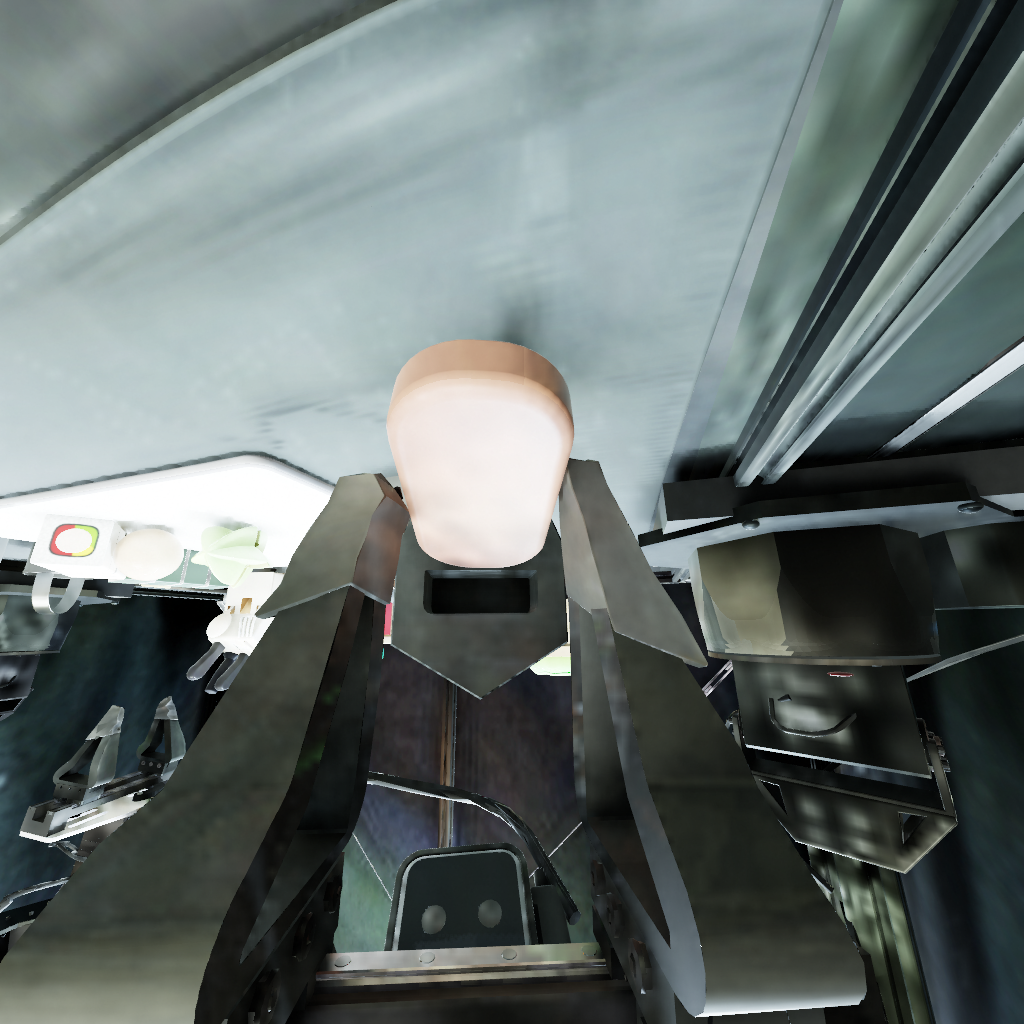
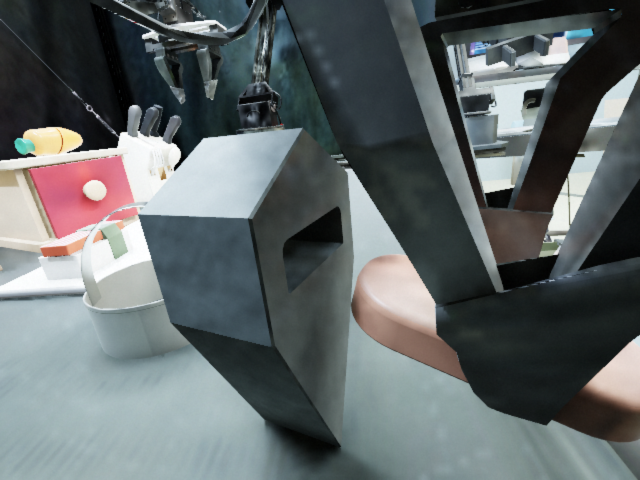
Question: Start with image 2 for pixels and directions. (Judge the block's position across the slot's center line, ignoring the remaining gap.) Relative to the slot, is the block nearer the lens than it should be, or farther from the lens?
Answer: Farther
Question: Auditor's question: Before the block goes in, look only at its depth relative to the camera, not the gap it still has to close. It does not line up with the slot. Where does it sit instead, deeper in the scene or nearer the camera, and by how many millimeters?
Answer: Deeper in the scene, 4 mm
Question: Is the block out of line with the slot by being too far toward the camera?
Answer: No
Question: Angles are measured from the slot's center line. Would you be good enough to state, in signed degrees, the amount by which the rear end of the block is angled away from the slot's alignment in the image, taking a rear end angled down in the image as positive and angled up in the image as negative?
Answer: +14°
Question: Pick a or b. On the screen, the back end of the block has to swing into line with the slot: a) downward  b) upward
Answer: b
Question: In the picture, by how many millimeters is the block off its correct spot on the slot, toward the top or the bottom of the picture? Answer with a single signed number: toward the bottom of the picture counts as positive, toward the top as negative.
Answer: +9 mm
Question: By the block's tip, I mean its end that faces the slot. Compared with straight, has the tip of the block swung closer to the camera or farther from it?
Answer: closer
